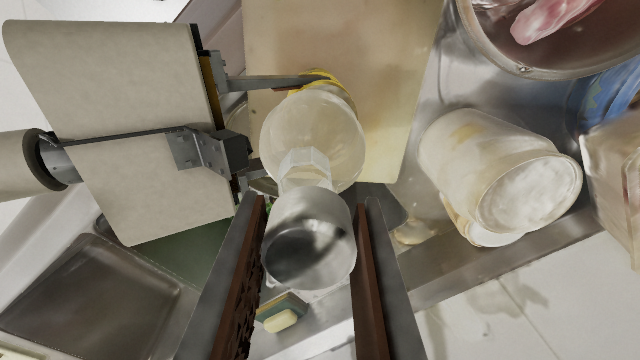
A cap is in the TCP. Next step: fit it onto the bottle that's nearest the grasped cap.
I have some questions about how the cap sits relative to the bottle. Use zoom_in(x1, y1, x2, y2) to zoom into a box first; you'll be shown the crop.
zoom_in(240, 150, 410, 320)
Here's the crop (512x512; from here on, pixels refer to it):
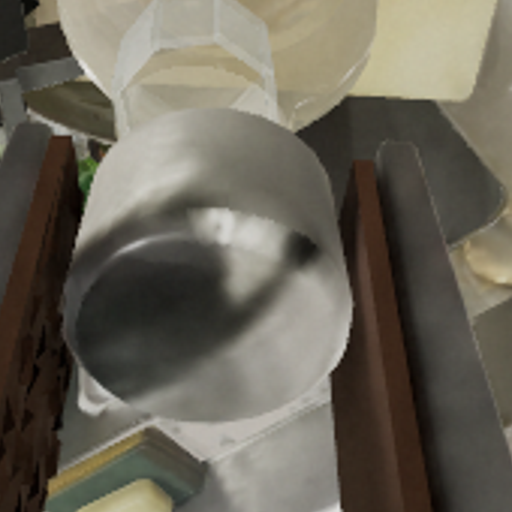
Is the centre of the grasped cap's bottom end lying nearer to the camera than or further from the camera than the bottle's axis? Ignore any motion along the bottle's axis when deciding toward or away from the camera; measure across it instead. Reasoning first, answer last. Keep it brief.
Leading end at (211, 211), bottle at (195, 109)
Gap along the axis ≈ 18.0 mm
Pushed straight on, it lands at (212, 130)
Its miss has a component of 20.1 px further from the camera
Scale that way ≈ 5.88 px/mm
Offset = 20.1 / 5.88 = 3.4 mm
Final answer: Further
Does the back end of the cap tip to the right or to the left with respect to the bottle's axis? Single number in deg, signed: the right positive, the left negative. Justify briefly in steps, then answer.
Leading end at (211, 211)
20 mm back along its center line: (206, 339)
If it were straight, that would be at (210, 341)
The difference has a component of 4.1 px to the left
At about 10.06 px/mm, that's 4.1 / 10.06 = 0.4 mm
Its back end leans asin(0.4 / 20) = 1° that way, so its leading end points to the right
Final answer: -1
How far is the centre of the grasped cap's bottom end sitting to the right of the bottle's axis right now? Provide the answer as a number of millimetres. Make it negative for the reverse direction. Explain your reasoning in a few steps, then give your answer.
Leading end at (211, 211), bottle at (195, 109)
Gap along the axis ≈ 18.0 mm
Pushed straight on, it lands at (212, 130)
Its miss has a component of 17.3 px to the right
Scale that way ≈ 6.99 px/mm
Offset = 17.3 / 6.99 = 2.5 mm
Final answer: +2.5
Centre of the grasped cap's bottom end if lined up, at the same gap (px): (192, 188)
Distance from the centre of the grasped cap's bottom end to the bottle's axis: 4.2 mm
